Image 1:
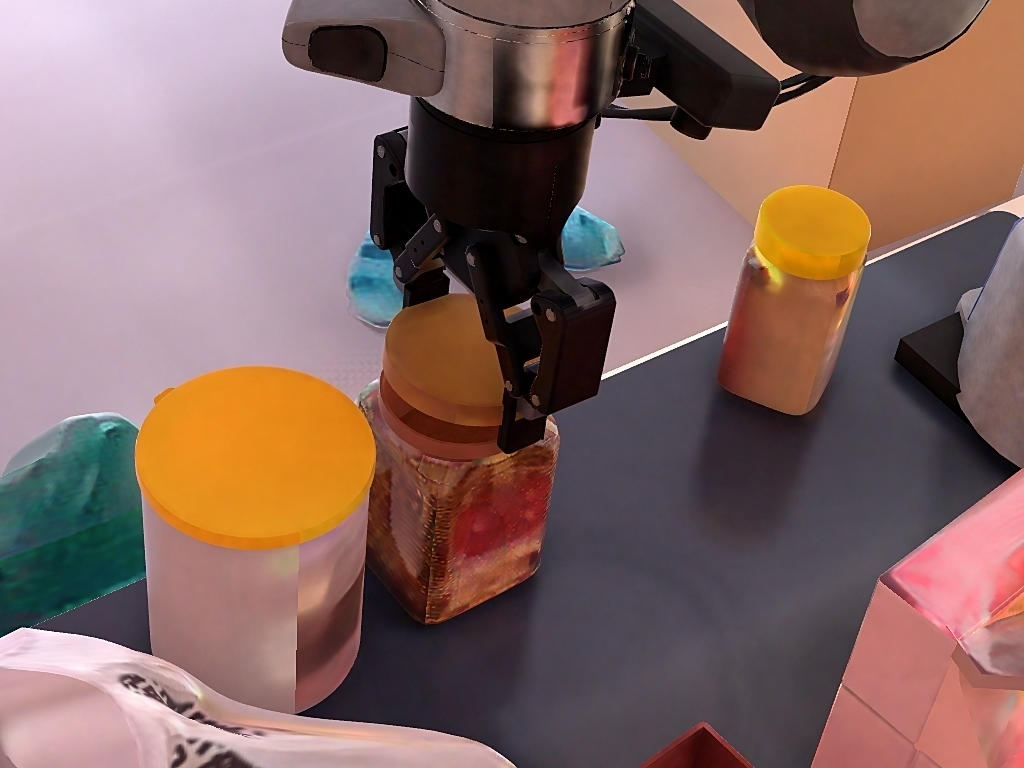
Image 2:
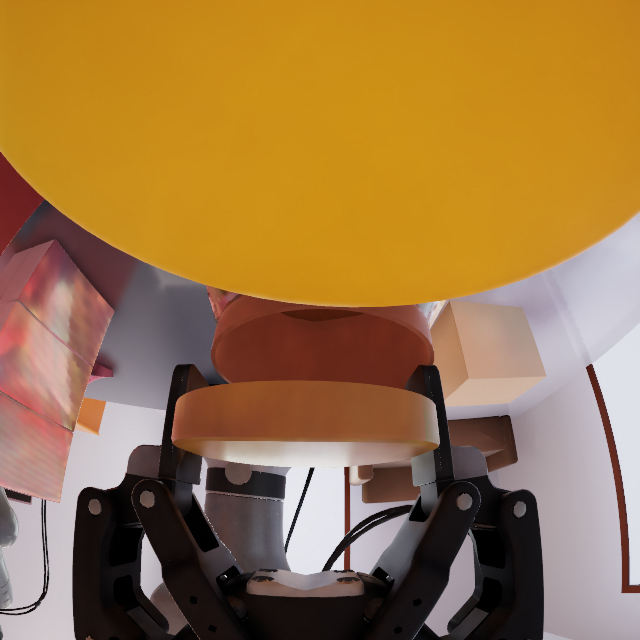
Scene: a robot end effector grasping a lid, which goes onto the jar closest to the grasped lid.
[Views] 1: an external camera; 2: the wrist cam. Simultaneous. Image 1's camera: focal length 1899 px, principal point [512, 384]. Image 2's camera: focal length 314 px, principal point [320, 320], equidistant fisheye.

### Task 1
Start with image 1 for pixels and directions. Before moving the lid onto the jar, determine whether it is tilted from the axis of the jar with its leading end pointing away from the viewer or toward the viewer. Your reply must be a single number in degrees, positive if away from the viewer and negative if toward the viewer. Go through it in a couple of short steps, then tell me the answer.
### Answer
Leading end at [469, 366]
10 mm back along its center line: [472, 349]
If it were straight, that would be at [471, 350]
The difference has a component of 1.0 px away from the viewer
At about 1.54 px/mm, that's 1.0 / 1.54 = 0.6 mm
Its rear end leans asin(0.6 / 10) = 3° that way, so its leading end points toward the viewer
=> -3
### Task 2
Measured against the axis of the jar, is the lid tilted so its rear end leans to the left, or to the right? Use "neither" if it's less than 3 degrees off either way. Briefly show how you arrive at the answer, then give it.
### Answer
Leading end at [469, 366]
10 mm back along its center line: [472, 349]
If it were straight, that would be at [471, 350]
The difference has a component of 1.0 px to the right
At about 2.25 px/mm, that's 1.0 / 2.25 = 0.4 mm
Its rear end leans asin(0.4 / 10) = 2° that way, so its leading end points to the left
=> neither
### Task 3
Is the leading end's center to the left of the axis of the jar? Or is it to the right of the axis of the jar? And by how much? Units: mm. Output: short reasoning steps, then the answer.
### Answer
Leading end at [469, 366], jar at [460, 387]
Gap along the axis ≈ 17.3 mm
Pushed straight on, it lands at [466, 393]
Its miss has a component of 7.1 px to the right
Scale that way ≈ 2.19 px/mm
Offset = 7.1 / 2.19 = 3.2 mm
=> 3.2 mm right
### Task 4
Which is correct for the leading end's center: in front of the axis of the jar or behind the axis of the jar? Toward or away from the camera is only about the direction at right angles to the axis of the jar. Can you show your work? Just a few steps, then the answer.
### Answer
Image 1: leading end at [469, 366], jar at [460, 387]
Image 2: leading end at [305, 422], jar at [322, 372]
Let g be the gap along the axis, d the offset away from image 1's camera, and s the offset to the right in image 1
s ≈ 3.2 mm
In image 1 it looks 9.7 mm out along the axis: 0.71 g + 0.7 d = 9.7
In image 2 it looks -4.9 mm across the axis (right is positive): 0.76 d - 0.64 s = -4.9
Solving: g = 17.4 mm, d = -3.8 mm
=> In front
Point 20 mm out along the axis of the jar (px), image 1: [463, 355]
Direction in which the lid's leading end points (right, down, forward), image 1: [-0.14, 0.75, 0.65]
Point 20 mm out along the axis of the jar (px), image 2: [321, 431]
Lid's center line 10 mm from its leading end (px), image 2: [305, 454]
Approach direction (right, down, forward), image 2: [0.01, -0.82, 0.57]
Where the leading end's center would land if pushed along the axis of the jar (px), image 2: [307, 372]
